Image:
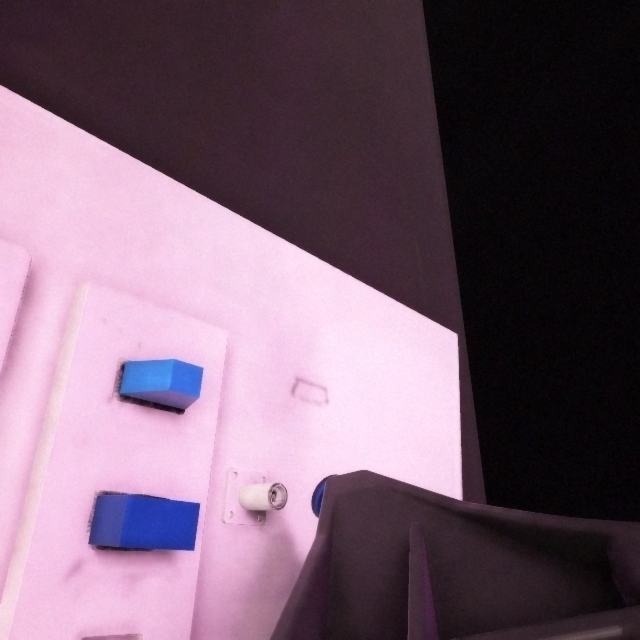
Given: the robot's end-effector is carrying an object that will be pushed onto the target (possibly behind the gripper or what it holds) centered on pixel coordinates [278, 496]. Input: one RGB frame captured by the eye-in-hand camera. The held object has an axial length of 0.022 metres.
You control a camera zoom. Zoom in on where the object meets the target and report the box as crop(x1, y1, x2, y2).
crop(230, 420, 380, 570)
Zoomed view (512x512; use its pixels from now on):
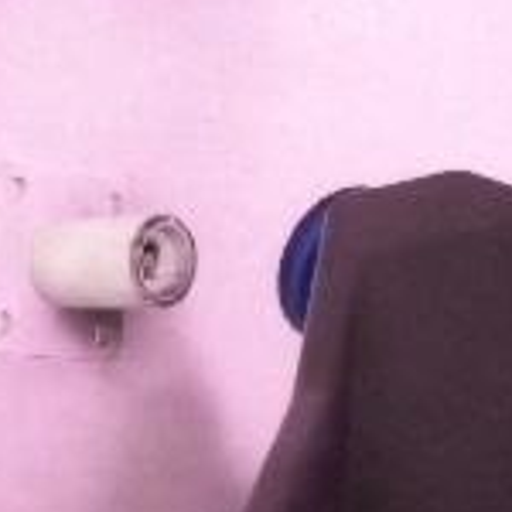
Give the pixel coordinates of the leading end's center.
[340, 261]
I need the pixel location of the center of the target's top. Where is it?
[166, 260]
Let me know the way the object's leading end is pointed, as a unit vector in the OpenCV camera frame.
[-0.57, -0.12, 0.81]
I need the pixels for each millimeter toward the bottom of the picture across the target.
11.3
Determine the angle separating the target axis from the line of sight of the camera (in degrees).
42.6 degrees
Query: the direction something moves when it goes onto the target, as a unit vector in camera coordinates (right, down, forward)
[-0.72, 0.21, 0.66]
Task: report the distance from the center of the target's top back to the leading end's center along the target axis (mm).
22 mm
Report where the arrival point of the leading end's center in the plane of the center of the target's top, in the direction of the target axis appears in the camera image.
[168, 264]
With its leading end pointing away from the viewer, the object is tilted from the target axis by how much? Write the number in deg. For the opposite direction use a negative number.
9.4
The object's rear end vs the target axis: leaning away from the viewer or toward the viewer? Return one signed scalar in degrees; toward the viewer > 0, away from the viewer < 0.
9.4
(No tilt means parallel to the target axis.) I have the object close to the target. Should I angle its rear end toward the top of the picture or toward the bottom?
Top
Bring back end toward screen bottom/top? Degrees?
Toward screen top, 21.3°
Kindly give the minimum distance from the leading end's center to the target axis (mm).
0 mm
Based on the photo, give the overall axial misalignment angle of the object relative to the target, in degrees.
23.2 degrees
